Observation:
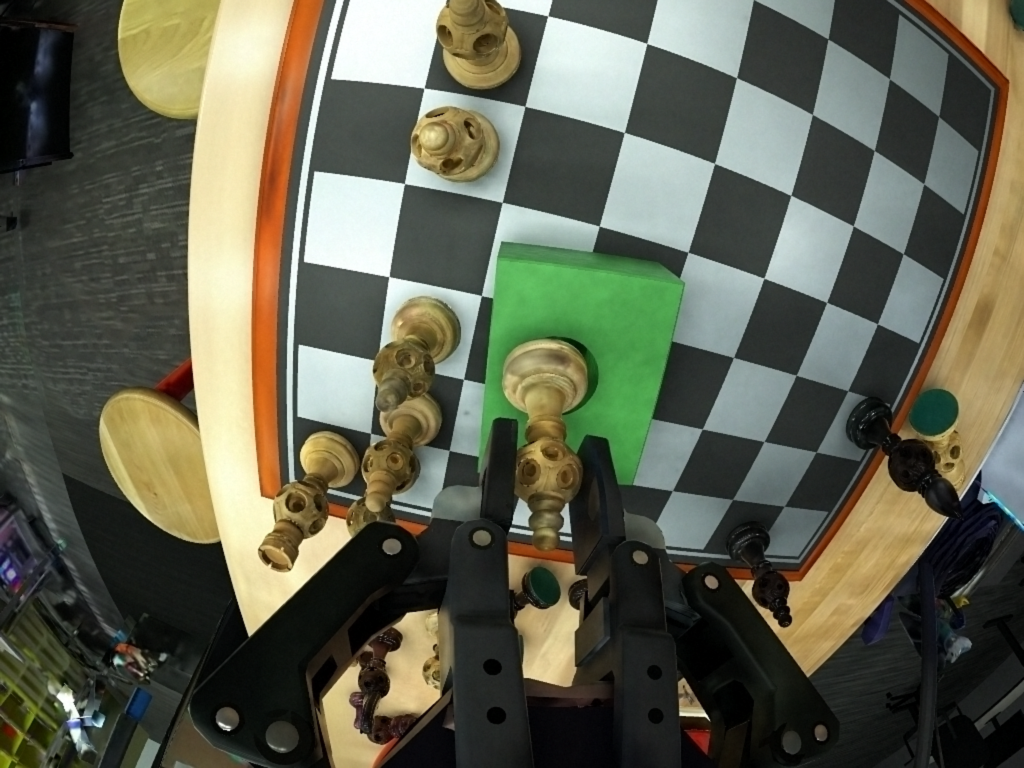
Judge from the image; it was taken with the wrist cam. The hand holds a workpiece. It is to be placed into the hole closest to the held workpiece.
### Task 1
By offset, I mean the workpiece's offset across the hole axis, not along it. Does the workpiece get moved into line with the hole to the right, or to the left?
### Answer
right
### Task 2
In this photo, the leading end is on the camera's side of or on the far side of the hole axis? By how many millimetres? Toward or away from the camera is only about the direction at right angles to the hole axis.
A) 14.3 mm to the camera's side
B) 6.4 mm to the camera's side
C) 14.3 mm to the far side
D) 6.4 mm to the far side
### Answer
B
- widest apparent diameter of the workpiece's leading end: 82 px
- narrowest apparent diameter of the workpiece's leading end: 59 px
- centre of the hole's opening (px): (555, 377)
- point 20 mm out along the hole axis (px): (559, 404)
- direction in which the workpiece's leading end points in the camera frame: [0.03, -0.71, 0.70]
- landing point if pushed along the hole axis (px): (544, 362)
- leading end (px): (545, 368)
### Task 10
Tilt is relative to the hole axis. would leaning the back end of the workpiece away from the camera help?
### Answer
no
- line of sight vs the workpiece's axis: 44 degrees
